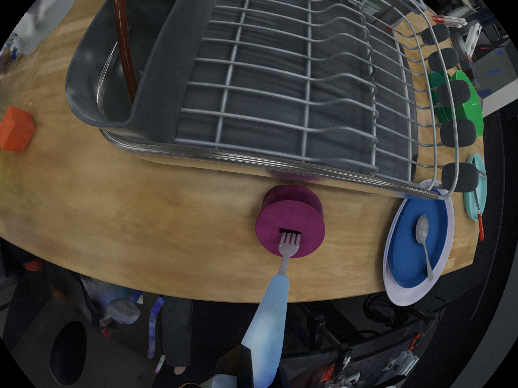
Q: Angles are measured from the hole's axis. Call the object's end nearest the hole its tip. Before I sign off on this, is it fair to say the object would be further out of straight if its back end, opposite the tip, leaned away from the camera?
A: Yes

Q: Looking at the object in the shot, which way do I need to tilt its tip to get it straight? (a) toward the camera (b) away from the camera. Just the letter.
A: b

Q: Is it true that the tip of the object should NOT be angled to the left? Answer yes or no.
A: no

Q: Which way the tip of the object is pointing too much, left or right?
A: It points too much to the right.

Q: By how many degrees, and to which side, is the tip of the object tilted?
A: 2° to the right

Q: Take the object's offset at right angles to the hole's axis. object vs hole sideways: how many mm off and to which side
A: 2.0 mm, right
